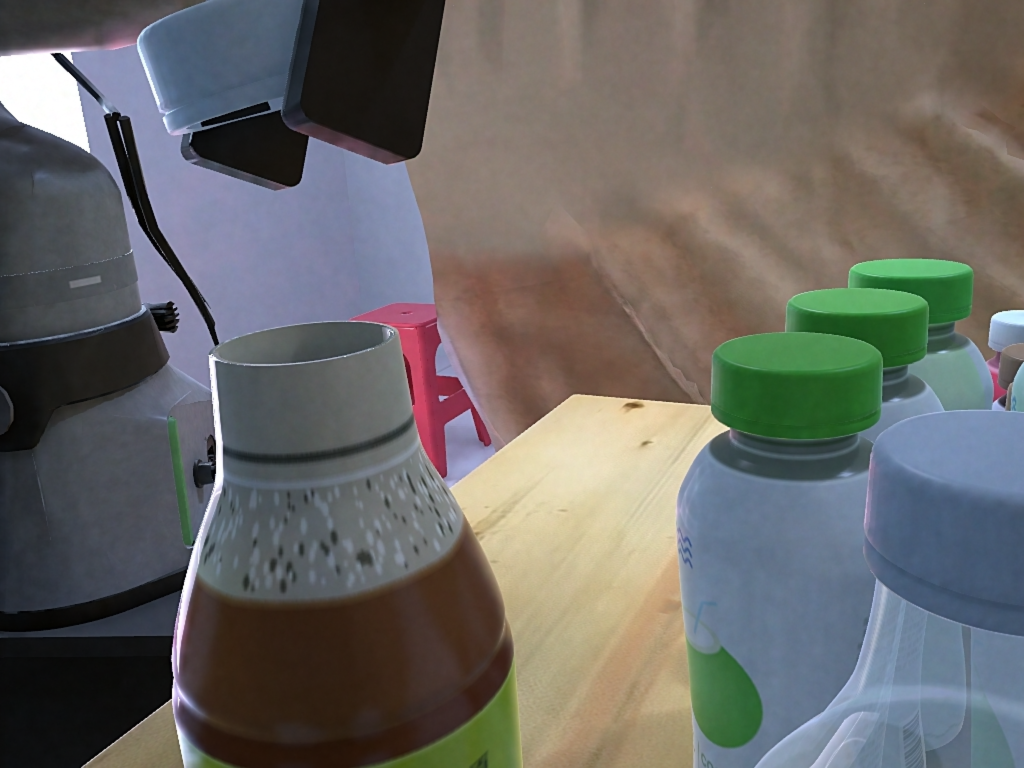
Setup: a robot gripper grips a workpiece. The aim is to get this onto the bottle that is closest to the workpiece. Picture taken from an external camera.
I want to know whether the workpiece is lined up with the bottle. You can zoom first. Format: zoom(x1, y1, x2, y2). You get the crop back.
zoom(10, 0, 580, 570)
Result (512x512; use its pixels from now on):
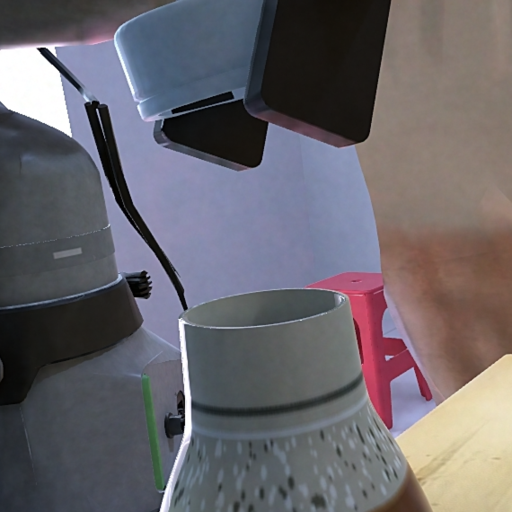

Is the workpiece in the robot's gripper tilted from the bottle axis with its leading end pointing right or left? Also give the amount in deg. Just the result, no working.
right, 12°

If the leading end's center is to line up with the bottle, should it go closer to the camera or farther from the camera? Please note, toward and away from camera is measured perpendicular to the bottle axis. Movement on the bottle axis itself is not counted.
closer

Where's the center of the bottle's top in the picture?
x=265, y=306

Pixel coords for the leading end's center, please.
x=243, y=93

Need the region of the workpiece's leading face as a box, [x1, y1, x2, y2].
[143, 64, 340, 121]

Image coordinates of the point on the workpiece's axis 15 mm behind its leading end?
x=215, y=12

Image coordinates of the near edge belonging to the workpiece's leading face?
x=242, y=87

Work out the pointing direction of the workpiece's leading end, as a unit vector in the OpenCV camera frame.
[0.27, 0.91, 0.30]

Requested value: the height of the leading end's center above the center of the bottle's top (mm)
39.4 mm

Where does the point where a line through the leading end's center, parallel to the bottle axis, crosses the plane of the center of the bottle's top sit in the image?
x=269, y=292

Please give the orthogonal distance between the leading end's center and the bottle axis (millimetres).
13.2 mm
